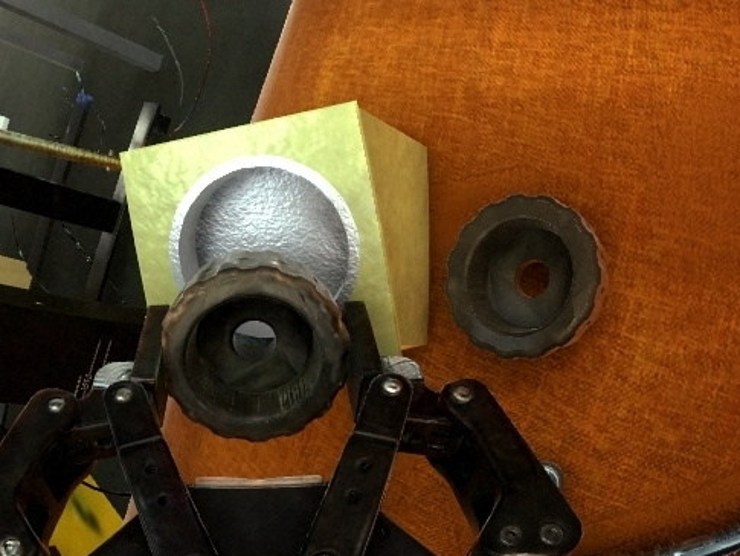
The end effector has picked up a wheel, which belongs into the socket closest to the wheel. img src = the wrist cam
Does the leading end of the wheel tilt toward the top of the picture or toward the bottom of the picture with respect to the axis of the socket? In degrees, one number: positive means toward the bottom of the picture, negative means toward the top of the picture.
-0.2

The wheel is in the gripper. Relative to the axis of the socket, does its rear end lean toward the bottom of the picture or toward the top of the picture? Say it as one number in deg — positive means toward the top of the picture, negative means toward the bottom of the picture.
-0.2

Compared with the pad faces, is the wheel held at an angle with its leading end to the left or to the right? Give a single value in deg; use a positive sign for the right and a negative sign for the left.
1.0

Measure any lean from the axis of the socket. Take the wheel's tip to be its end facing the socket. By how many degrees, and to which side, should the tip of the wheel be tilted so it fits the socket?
12.8° to the right

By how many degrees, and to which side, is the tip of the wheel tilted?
12.8° to the left

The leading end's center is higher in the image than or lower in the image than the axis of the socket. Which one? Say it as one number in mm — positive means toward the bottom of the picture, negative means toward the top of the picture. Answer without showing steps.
26.8
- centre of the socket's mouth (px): (260, 254)
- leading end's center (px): (255, 331)
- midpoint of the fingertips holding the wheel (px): (254, 320)
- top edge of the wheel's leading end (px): (255, 249)
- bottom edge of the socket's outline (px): (260, 337)
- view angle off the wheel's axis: 18.2 degrees
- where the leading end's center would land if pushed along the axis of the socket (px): (260, 324)
